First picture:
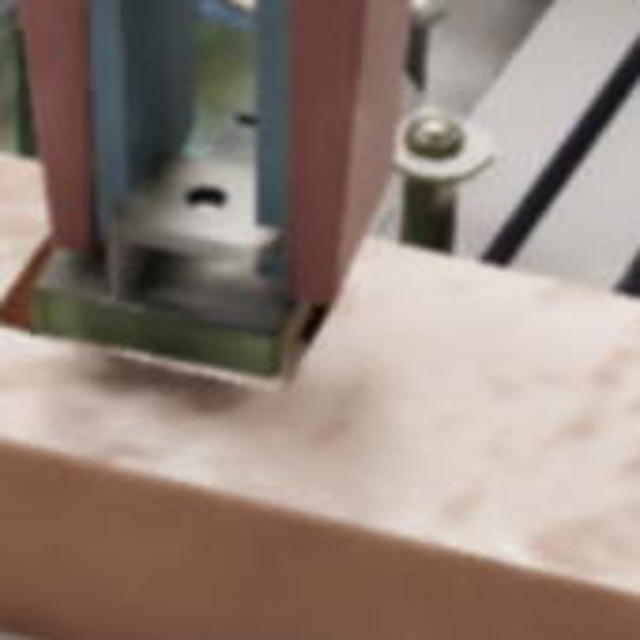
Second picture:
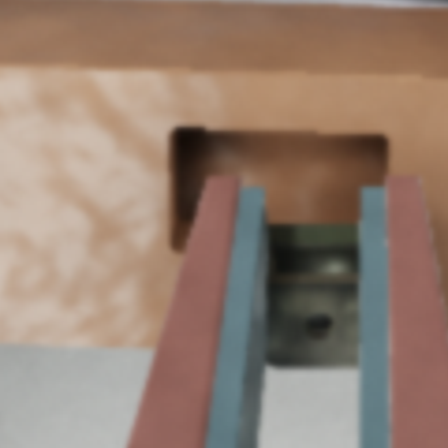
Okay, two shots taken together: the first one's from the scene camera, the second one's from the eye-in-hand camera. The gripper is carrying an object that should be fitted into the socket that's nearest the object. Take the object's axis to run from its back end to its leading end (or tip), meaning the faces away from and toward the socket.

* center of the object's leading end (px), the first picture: x=174, y=316
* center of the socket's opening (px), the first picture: x=168, y=302
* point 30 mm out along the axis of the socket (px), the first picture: x=174, y=28
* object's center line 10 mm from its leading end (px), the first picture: x=175, y=226
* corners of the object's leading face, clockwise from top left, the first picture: x=76, y=255, x=315, y=301, x=276, y=380, x=30, y=332
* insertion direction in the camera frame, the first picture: [-0.05, 0.79, 0.61]
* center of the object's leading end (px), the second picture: x=301, y=266
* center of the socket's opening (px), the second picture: x=278, y=194
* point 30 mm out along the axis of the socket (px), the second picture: x=265, y=330
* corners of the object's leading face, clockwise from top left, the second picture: x=211, y=224, x=388, y=223, x=389, y=308, x=216, y=309
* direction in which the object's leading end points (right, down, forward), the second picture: [0.03, -0.28, 0.96]
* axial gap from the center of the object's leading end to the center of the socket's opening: 5 mm
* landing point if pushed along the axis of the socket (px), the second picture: x=302, y=247
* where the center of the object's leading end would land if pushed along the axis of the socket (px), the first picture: x=173, y=357
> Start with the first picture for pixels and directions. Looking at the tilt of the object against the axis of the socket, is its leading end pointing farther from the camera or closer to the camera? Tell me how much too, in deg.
1° closer
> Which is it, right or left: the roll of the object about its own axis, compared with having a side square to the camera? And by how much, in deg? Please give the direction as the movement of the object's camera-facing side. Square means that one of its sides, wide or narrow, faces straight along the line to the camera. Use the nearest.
17° left
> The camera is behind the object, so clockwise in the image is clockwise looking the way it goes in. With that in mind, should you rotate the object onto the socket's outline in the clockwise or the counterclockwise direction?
Rotate it in the clockwise direction.
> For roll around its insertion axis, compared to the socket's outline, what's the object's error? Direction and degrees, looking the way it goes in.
Counterclockwise 3°
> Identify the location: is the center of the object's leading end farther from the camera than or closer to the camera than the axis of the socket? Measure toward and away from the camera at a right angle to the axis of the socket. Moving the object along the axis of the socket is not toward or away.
closer
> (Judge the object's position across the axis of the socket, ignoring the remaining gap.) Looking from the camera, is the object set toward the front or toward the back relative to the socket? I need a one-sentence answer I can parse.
It is set toward the front.
